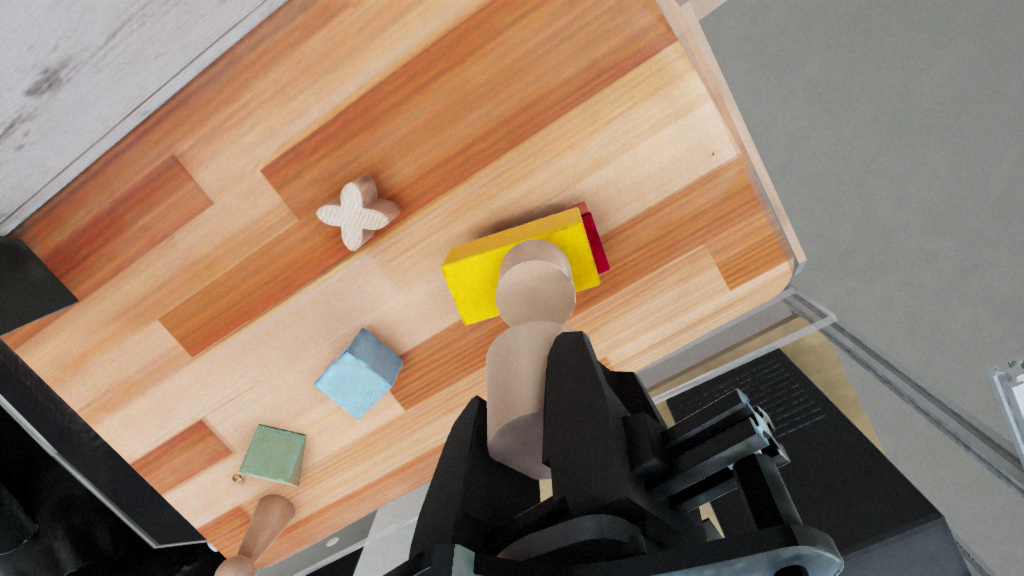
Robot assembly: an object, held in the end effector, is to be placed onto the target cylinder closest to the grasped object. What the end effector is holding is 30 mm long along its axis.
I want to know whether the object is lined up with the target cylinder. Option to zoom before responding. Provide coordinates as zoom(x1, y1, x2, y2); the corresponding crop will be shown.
zoom(350, 190, 610, 450)
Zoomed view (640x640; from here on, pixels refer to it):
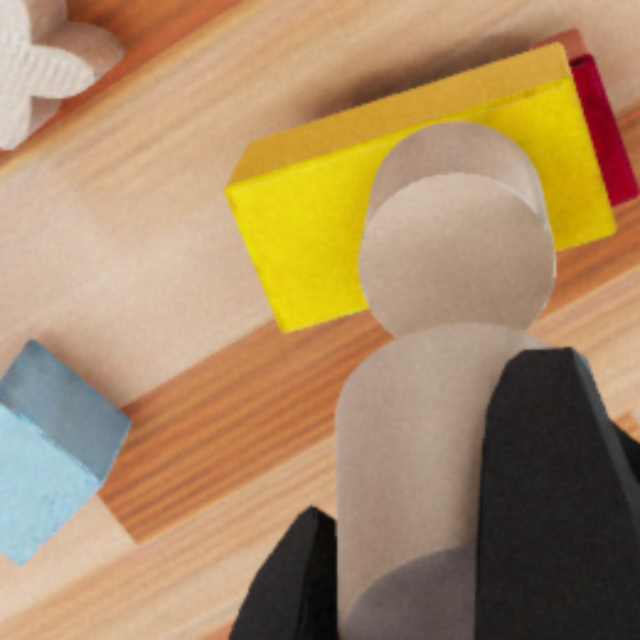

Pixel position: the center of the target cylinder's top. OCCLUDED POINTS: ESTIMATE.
[456, 268]

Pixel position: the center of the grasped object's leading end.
[459, 411]

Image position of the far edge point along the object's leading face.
[457, 493]

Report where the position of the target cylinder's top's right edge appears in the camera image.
[557, 267]

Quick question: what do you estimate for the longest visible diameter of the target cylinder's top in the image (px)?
199

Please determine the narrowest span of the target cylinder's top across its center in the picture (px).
185

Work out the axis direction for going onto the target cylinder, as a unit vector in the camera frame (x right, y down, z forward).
[0.04, -0.34, 0.94]

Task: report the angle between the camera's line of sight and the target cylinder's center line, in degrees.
21

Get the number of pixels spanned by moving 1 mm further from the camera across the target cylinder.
6.5

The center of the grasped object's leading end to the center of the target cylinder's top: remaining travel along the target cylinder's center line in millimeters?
38.4 mm

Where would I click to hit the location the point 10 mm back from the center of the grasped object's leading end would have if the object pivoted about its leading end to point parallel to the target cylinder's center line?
[459, 453]

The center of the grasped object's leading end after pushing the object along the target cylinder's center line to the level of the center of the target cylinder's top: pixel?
[457, 288]

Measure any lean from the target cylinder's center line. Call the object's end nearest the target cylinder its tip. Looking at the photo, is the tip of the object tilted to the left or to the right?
To the left.

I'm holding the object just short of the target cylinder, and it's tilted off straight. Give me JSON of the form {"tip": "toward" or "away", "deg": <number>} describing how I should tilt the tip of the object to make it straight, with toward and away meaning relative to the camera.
{"tip": "away", "deg": 19}

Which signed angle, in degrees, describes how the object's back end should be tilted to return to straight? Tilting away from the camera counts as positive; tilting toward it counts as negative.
-19°

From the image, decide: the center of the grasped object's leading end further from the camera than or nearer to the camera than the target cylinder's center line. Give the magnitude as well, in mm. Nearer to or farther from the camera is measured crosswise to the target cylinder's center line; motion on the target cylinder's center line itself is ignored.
3.1 mm further

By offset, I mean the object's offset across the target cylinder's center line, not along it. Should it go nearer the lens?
Yes

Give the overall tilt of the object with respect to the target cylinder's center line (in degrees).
19

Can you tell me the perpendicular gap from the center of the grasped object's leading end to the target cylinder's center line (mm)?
3.1
